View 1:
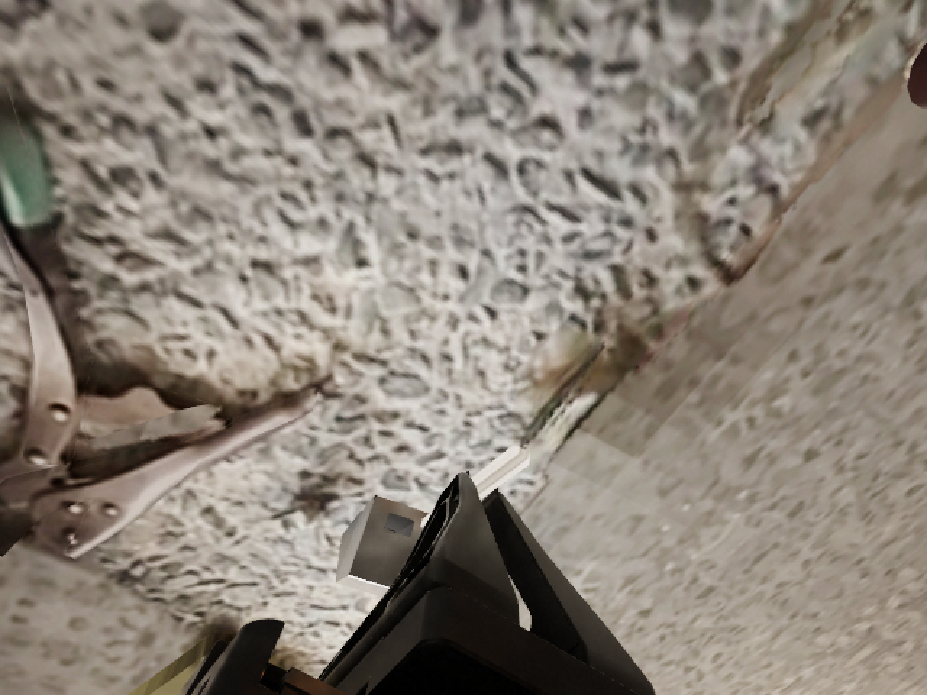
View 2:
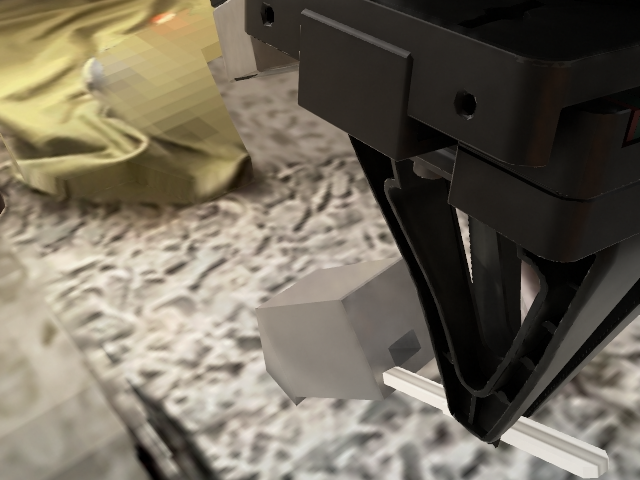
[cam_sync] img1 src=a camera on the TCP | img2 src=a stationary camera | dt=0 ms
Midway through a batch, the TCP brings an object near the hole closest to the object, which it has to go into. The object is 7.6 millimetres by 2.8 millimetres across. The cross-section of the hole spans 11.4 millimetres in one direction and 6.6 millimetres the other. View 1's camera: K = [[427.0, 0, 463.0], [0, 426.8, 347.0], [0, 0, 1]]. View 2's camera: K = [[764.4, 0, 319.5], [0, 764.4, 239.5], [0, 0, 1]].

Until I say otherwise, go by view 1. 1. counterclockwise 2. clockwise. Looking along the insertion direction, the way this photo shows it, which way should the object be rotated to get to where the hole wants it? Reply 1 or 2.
1
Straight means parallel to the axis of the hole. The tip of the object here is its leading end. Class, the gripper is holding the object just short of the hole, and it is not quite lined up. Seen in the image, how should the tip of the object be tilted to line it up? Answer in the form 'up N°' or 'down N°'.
up 11°
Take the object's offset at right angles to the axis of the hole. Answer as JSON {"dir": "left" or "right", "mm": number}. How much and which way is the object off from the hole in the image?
{"dir": "right", "mm": 10.7}
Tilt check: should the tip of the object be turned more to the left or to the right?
right
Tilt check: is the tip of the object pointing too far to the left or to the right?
left
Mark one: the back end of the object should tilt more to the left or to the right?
left
